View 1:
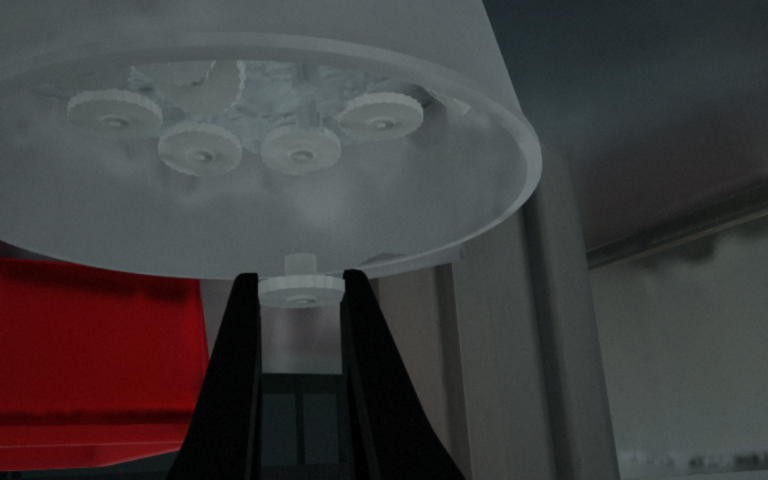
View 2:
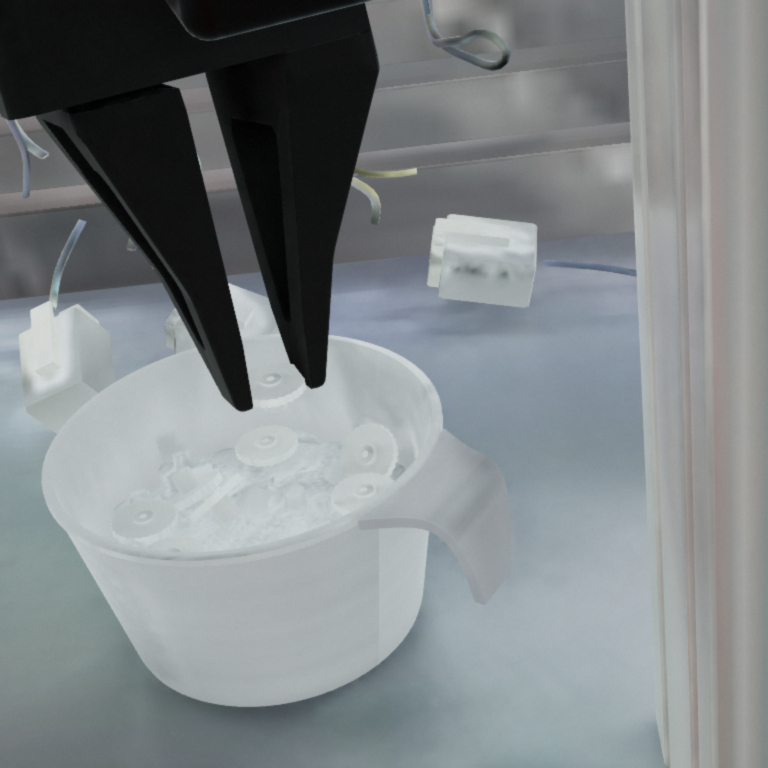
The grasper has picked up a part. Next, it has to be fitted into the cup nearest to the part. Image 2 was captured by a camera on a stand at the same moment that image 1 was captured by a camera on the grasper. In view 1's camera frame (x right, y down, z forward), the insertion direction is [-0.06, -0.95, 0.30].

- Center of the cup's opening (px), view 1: x=251, y=205
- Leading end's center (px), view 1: x=300, y=257
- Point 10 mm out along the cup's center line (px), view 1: x=252, y=264
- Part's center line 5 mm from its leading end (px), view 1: x=301, y=286
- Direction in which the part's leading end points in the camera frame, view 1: [-0.06, -0.96, 0.28]
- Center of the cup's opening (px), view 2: x=241, y=432
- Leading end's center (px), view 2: x=275, y=406
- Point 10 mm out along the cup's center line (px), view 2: x=233, y=396
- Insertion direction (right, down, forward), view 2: [0.13, 0.85, 0.51]
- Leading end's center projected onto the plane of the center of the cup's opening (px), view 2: x=281, y=433
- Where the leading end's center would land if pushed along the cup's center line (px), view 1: x=299, y=216
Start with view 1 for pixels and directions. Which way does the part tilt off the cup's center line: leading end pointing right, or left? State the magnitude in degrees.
0 deg
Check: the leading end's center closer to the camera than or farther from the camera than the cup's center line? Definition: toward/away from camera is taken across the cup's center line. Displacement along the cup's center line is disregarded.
Farther
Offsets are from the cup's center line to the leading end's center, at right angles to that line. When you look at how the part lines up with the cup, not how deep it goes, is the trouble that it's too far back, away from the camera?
Yes
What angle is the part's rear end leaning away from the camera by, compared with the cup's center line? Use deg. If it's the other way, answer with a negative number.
1
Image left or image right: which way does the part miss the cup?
Image right
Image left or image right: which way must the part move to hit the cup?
Image left
